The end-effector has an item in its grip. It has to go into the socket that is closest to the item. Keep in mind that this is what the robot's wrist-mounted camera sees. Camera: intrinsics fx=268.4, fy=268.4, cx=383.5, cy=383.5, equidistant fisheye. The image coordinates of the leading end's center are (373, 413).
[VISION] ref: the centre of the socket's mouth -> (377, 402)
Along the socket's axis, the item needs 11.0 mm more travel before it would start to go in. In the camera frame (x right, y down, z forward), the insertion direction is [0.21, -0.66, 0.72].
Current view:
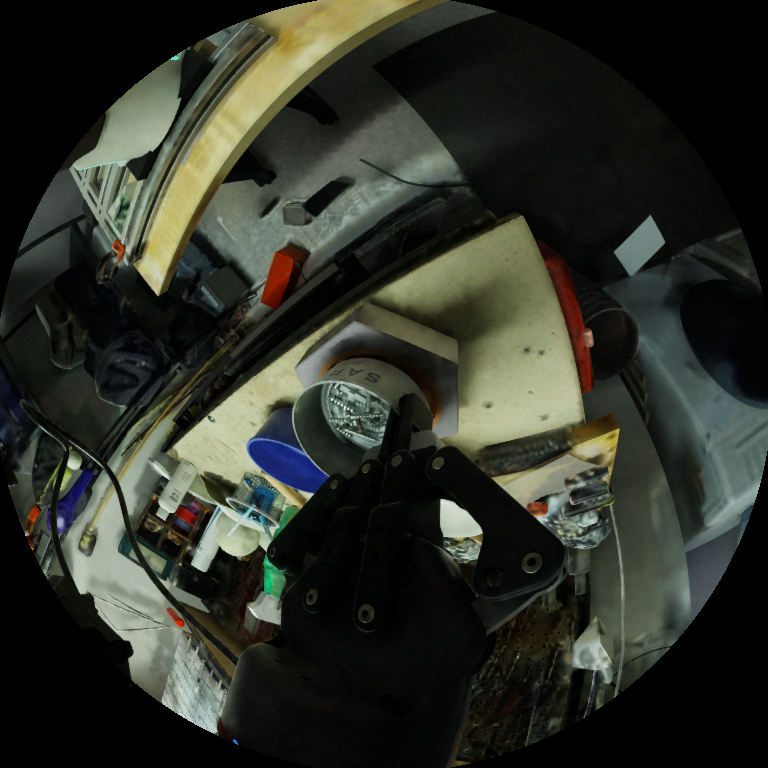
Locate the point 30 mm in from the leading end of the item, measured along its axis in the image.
(353, 439)
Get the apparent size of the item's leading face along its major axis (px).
119 px
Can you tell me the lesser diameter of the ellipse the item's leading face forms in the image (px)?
90 px
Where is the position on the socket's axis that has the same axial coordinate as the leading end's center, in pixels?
(374, 414)
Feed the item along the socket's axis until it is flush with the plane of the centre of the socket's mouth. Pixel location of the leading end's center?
(377, 401)
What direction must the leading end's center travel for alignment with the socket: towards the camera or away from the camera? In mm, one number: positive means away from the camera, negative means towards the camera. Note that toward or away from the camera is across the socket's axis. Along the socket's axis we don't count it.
0.7
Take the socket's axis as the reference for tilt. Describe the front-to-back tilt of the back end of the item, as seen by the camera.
Leaning toward the camera
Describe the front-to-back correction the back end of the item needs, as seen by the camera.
Leaning away from the camera
